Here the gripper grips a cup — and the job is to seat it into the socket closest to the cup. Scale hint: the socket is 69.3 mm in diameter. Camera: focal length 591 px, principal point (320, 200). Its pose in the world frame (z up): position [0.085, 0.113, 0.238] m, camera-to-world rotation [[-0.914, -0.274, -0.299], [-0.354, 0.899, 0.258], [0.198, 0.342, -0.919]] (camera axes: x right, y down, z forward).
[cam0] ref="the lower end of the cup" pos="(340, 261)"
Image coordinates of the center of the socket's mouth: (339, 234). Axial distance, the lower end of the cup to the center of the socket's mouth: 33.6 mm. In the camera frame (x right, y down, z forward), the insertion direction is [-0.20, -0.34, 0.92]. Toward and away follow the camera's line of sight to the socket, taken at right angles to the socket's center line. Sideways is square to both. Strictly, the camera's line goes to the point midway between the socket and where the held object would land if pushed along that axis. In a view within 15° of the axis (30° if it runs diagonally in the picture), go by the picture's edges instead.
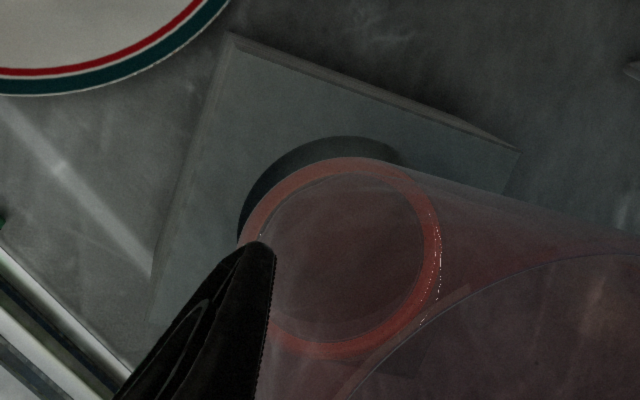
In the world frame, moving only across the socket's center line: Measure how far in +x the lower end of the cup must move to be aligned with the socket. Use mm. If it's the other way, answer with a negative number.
-9.6

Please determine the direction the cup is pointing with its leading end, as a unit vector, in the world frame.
[0.05, 0.08, -1.00]

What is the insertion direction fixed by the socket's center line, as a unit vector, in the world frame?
[0.00, 0.00, -1.00]

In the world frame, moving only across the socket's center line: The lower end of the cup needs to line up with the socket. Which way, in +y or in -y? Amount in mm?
+y, 3.9 mm

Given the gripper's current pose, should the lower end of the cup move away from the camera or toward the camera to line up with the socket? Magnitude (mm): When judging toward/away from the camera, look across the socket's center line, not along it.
away, 9.7 mm

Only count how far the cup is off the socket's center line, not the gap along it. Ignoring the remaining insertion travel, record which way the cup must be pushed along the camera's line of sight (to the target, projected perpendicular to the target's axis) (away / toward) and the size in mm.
Away, 9.7 mm

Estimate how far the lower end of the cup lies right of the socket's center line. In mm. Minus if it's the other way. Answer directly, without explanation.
-3.5

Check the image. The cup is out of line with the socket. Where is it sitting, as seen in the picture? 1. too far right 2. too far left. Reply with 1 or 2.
2

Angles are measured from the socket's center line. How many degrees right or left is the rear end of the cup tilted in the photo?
6° right.

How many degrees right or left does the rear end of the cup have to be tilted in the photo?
6° left.
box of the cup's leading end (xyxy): [233, 155, 438, 356]
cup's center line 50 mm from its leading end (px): (415, 353)
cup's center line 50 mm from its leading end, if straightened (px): (397, 368)
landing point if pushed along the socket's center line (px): (317, 217)
